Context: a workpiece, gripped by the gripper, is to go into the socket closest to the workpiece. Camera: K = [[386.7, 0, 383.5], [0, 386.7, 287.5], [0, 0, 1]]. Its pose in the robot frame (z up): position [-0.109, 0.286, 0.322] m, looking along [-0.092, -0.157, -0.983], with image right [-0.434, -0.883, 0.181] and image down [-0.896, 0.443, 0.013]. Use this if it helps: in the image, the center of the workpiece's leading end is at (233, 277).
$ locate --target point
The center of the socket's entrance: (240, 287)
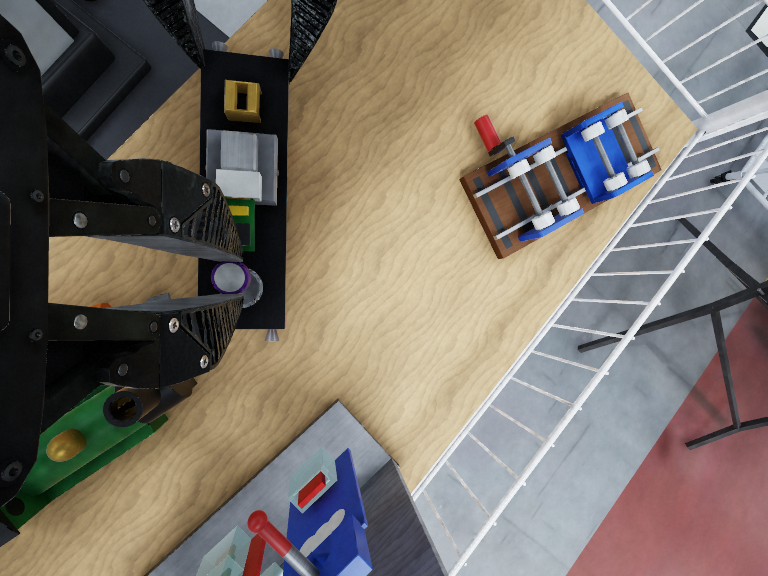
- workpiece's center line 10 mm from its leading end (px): (229, 277)
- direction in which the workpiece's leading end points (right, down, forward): [-0.18, -0.01, 0.98]
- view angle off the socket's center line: 10°
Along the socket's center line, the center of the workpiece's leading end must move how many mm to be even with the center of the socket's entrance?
Unclear from nearly end-on: probably 0 to 15 mm. A side view would help.
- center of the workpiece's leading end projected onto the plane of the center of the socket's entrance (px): (237, 278)
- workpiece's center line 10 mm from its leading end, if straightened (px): (229, 277)
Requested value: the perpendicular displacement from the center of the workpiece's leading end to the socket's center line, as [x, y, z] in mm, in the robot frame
[-5.5, 1.0, 0.0]
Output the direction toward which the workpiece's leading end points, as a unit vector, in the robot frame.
[0.00, 0.00, -1.00]
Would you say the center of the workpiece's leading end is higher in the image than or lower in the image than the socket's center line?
higher
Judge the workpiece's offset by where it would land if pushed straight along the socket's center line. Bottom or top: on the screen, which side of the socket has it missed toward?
top
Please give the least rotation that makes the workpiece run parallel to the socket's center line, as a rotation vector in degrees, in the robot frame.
[0, 0, 0]
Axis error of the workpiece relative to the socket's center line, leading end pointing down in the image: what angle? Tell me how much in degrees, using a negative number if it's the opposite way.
0
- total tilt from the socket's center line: 0°
